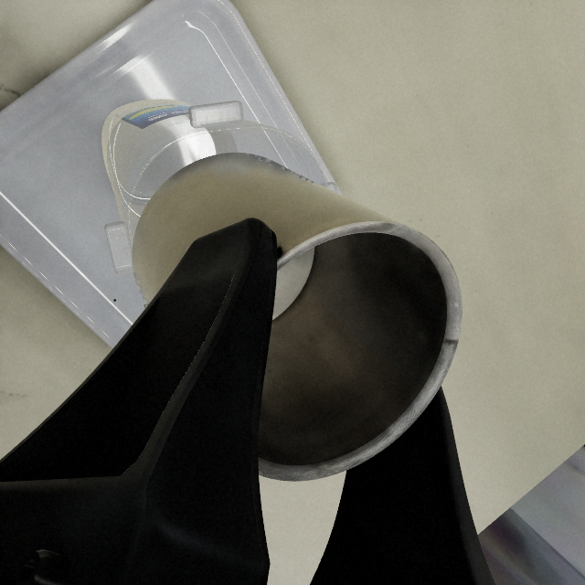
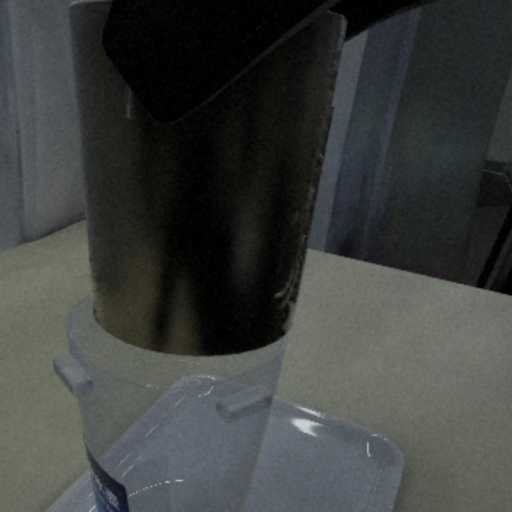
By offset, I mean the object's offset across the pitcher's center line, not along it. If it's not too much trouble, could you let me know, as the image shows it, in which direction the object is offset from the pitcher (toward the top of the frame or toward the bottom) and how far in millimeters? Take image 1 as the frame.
Toward the bottom of the frame, 4 mm

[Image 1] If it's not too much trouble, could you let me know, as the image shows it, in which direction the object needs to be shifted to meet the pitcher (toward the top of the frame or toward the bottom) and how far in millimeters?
Toward the top of the frame, 4 mm

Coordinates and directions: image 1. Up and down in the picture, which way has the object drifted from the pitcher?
Down

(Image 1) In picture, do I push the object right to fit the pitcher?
Yes

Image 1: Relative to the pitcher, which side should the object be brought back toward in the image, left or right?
Right

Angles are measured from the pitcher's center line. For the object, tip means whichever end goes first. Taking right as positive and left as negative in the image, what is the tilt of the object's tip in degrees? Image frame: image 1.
-4°

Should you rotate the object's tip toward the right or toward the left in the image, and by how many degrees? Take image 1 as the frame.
Toward the right, 4°
